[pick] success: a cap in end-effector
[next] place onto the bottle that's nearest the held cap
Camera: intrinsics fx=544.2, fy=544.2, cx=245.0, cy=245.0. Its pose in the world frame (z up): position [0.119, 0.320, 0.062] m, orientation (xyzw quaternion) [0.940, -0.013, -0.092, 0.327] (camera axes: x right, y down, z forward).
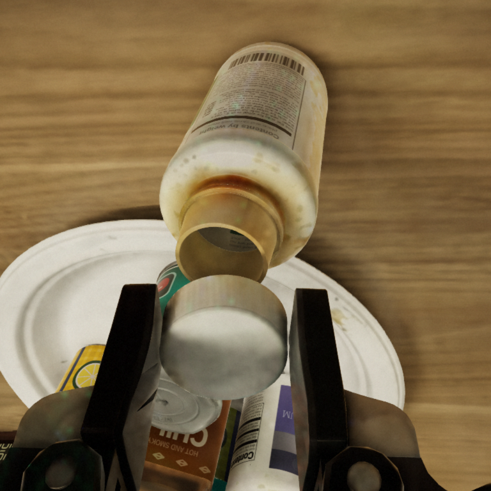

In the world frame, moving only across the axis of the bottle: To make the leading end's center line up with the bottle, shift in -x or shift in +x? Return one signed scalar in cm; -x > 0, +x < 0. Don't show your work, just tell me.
0.3

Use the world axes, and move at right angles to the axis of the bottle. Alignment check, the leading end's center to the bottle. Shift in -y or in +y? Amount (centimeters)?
+y, 0.8 cm

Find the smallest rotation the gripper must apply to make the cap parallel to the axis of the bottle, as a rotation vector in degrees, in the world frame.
[5, -10, 0]

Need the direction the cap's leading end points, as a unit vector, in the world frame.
[-0.17, -0.09, -0.98]

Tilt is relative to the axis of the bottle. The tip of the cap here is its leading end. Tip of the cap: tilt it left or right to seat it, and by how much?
Right by 8°

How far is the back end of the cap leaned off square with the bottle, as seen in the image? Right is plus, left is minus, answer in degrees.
8°

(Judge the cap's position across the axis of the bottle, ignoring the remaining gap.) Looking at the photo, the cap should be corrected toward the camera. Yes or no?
Yes

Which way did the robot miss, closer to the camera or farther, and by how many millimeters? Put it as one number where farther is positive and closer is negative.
+6 mm

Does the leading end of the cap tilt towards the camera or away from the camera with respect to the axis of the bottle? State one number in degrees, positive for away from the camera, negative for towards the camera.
8
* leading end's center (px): (225, 322)
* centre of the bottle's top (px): (220, 261)
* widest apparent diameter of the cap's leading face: 124 px
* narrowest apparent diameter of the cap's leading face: 94 px
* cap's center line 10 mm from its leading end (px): (223, 354)
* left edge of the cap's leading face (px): (164, 310)
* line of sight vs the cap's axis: 41 degrees
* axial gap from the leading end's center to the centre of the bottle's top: 1.2 cm
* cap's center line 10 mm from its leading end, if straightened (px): (216, 357)
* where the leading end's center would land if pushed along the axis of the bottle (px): (234, 286)
